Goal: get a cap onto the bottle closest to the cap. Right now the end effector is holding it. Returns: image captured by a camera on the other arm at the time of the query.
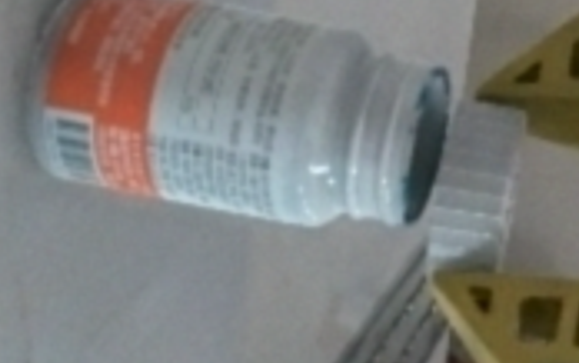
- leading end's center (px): (444, 189)
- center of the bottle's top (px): (429, 146)
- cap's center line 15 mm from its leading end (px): (510, 200)
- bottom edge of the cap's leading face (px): (427, 280)
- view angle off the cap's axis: 85°
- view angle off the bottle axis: 79°
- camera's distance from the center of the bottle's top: 32.5 cm
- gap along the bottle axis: 2 mm
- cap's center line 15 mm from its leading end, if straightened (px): (509, 202)
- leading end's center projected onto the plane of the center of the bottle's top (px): (433, 187)
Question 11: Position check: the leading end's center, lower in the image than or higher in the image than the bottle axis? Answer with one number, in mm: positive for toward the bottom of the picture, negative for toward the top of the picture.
9
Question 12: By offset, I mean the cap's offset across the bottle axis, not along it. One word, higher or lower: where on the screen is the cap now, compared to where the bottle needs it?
lower
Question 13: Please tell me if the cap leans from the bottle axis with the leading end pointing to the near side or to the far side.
near side
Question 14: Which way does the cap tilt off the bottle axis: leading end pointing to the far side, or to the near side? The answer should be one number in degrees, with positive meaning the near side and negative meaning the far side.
6
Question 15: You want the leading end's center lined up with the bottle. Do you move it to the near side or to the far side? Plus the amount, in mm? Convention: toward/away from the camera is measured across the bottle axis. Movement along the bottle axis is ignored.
Unclear from this view: probably between 26 mm to the near side and 10 mm to the near side. A closer look or another angle would help.
